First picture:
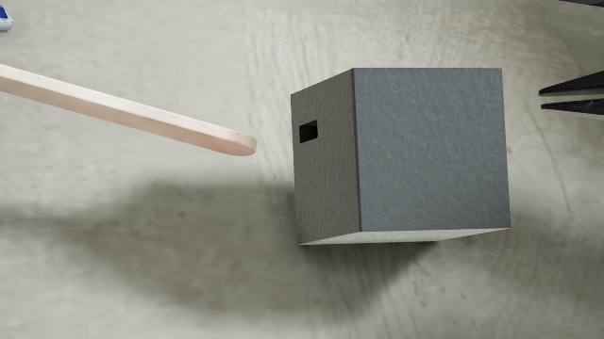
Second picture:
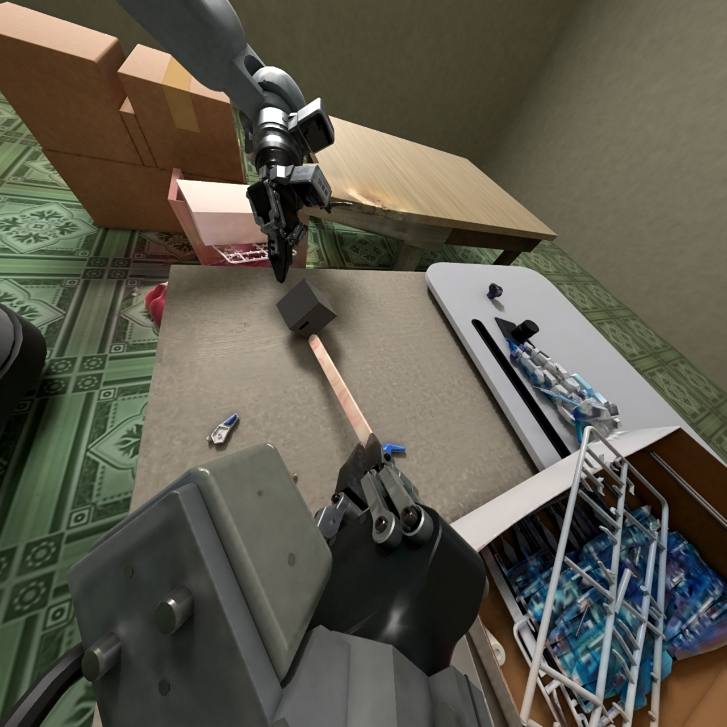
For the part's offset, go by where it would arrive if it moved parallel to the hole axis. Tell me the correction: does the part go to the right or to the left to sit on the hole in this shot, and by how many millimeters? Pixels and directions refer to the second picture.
To the left, 1.6 millimeters

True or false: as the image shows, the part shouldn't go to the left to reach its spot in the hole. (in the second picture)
False

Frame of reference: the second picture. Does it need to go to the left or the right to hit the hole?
left

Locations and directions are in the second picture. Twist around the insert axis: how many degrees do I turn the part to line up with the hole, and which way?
5°, clockwise

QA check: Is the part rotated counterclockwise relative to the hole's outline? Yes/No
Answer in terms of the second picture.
Yes

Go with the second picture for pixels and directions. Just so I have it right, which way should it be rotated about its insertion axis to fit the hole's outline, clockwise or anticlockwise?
Clockwise

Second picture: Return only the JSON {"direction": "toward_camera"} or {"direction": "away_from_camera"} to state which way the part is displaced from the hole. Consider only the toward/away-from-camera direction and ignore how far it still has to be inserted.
{"direction": "away_from_camera"}

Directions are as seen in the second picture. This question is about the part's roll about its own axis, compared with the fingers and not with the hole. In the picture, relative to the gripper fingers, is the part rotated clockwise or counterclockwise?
It's rotated counterclockwise.

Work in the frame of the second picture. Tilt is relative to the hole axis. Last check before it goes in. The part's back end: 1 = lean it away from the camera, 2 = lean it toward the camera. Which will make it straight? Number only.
1
